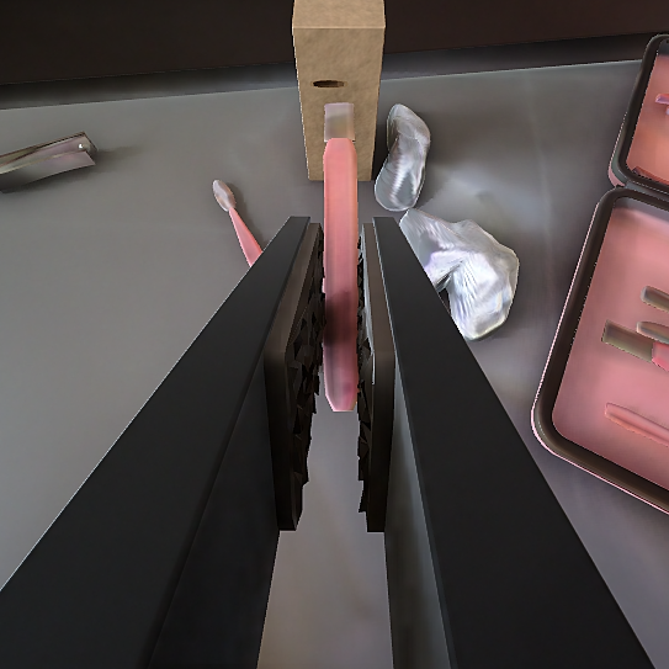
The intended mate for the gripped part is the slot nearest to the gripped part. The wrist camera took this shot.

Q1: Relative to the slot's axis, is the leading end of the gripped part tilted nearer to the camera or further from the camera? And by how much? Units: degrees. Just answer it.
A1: 0°
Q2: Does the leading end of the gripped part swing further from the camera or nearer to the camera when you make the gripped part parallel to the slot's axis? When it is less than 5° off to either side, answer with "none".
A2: none
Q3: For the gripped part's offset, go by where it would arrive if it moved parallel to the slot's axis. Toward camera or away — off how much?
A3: 1.9 mm toward the camera.
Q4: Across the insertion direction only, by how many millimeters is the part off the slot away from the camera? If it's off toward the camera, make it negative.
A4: -1.9 mm
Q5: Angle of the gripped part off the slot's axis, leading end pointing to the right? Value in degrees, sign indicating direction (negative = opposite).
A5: -1
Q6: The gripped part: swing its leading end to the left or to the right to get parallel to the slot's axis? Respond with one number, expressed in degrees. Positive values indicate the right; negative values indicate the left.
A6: 1
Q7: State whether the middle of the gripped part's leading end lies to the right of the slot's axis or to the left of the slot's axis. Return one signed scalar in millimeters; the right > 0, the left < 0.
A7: 3.3
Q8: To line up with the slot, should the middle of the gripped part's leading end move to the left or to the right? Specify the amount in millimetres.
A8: left, 3.3 mm
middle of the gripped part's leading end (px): (339, 104)
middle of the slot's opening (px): (329, 84)
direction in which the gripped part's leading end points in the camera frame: [-0.02, -0.89, 0.46]
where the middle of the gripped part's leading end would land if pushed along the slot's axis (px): (339, 79)
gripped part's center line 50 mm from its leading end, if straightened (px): (336, 251)
